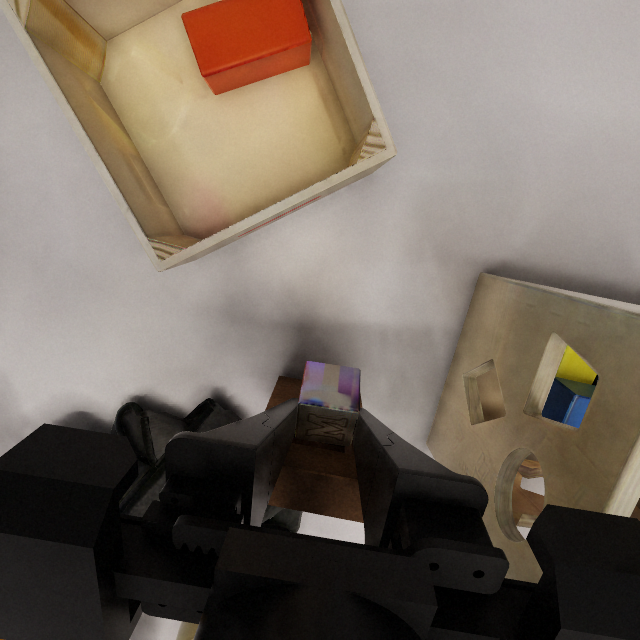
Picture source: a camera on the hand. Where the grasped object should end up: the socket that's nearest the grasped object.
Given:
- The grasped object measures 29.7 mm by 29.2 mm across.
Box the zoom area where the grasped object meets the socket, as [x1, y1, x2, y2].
[260, 350, 400, 490]
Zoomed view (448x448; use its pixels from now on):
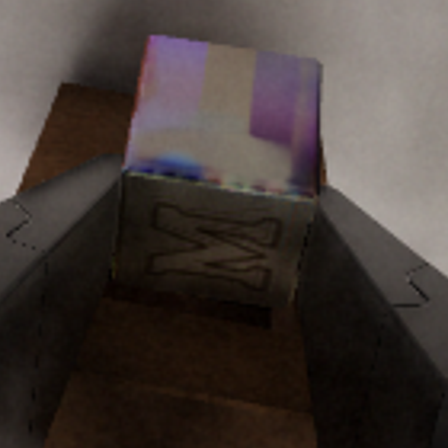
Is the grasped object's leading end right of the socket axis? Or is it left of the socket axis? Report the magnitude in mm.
0.2 mm right
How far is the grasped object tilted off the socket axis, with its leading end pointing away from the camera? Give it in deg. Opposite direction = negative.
25
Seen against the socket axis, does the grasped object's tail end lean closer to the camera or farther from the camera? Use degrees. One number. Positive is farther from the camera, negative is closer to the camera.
-25
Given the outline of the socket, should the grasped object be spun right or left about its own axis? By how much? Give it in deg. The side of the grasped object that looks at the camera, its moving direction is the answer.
0°
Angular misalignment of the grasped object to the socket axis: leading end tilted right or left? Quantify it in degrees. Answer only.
1° right
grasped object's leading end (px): (208, 224)
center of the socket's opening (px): (199, 260)
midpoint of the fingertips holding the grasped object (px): (228, 190)
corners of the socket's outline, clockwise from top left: (117, 197), (289, 229), (296, 334), (95, 296)
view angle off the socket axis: 59°
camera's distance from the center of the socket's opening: 20.9 cm
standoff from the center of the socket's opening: 7.2 mm
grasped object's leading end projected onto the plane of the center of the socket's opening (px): (200, 260)
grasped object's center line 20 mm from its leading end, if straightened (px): (229, 119)
